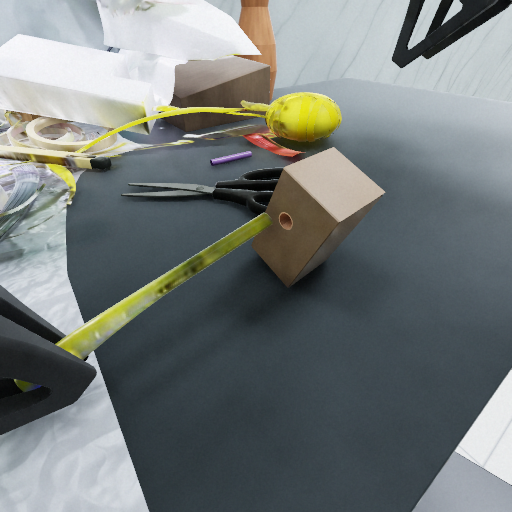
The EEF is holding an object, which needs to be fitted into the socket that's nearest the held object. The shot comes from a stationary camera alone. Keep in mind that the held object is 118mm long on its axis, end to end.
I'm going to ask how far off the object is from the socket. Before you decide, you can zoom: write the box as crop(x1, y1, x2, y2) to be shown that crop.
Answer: crop(210, 160, 320, 270)
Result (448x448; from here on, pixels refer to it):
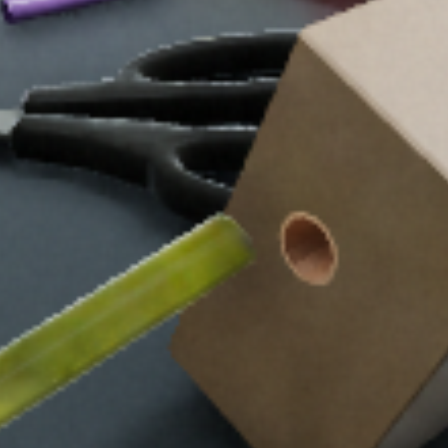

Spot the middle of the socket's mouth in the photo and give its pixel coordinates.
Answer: [308, 249]

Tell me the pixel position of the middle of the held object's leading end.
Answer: [239, 235]

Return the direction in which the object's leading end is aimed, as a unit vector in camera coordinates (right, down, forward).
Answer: [0.73, -0.53, 0.42]

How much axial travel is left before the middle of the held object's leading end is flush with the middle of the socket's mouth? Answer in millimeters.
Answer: 6 mm

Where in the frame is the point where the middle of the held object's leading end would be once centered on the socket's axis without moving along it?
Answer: [273, 268]

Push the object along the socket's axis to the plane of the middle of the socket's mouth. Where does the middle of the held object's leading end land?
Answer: [274, 217]

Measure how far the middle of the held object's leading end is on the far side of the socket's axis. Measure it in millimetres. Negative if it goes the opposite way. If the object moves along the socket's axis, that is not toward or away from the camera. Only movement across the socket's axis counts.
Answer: +3

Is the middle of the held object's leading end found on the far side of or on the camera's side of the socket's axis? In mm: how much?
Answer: Far side, 3 mm

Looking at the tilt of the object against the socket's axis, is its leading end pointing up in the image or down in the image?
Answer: Up

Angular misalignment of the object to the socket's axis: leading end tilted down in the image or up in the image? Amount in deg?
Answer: Up, 5°

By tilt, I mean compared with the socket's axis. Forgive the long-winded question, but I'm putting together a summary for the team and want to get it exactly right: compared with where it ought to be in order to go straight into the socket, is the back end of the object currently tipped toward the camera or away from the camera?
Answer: Away

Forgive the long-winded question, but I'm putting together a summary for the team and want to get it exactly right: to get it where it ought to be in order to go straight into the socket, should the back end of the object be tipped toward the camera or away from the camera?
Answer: Toward
